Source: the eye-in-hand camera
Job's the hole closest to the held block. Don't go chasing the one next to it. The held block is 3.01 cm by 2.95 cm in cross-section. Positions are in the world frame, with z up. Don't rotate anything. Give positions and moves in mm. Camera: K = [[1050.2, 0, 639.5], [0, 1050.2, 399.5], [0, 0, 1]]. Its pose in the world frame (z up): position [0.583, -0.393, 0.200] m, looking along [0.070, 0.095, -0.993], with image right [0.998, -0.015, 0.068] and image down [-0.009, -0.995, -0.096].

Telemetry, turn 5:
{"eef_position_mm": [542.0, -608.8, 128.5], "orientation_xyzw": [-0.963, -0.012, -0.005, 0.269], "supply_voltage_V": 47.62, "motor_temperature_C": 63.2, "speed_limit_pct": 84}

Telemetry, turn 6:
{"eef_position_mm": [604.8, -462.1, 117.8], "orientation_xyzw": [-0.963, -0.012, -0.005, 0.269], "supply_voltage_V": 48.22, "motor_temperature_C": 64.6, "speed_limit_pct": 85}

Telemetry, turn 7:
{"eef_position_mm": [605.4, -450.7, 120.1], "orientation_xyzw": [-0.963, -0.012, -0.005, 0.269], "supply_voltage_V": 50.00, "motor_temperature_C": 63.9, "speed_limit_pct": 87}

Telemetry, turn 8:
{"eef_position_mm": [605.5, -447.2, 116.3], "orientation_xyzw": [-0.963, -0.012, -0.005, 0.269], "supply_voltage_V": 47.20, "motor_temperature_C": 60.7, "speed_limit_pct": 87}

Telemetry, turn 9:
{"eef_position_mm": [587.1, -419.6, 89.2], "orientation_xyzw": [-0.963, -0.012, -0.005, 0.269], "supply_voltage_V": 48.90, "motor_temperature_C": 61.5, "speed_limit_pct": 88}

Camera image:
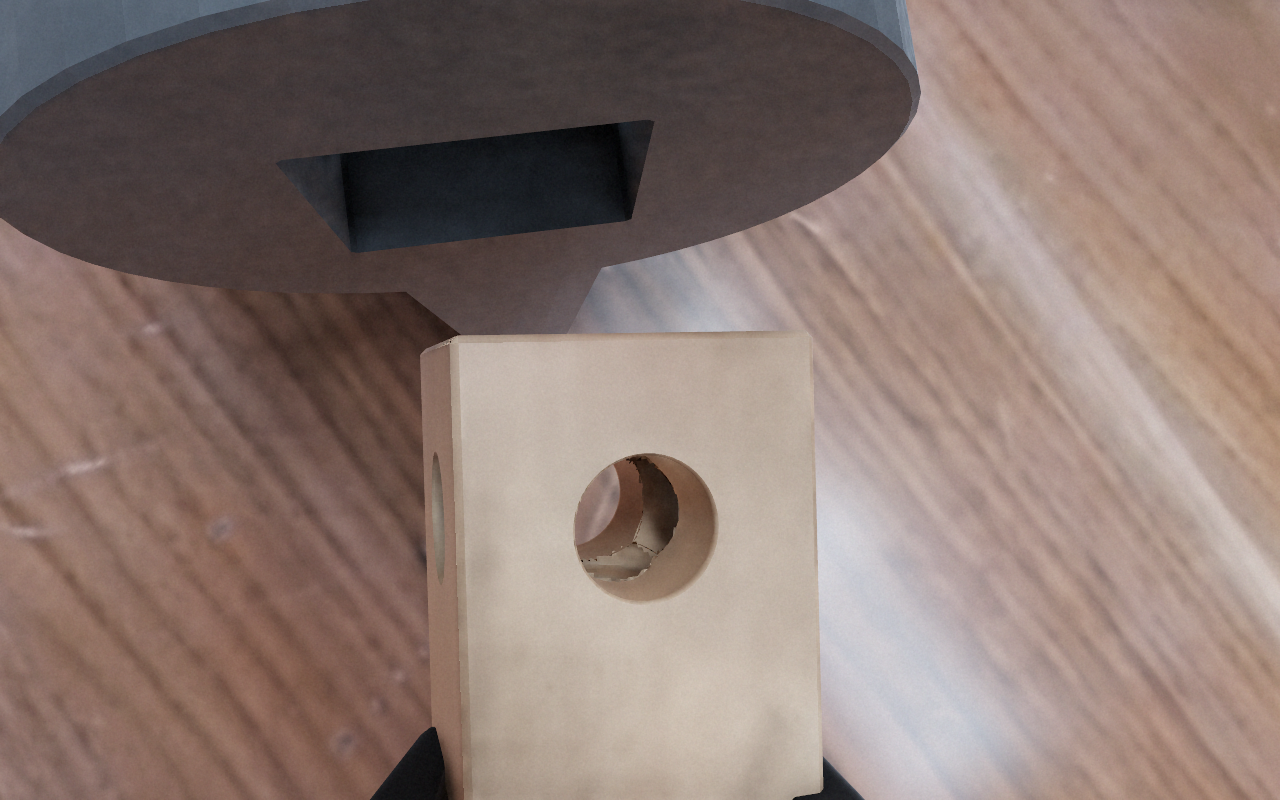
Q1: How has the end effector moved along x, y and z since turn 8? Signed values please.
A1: [-18.4, 27.6, -27.1]

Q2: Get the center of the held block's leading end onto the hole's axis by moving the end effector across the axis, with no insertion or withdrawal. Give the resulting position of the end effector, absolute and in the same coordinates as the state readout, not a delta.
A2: [578.4, -420.7, 85.0]

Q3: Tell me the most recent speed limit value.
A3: 88%
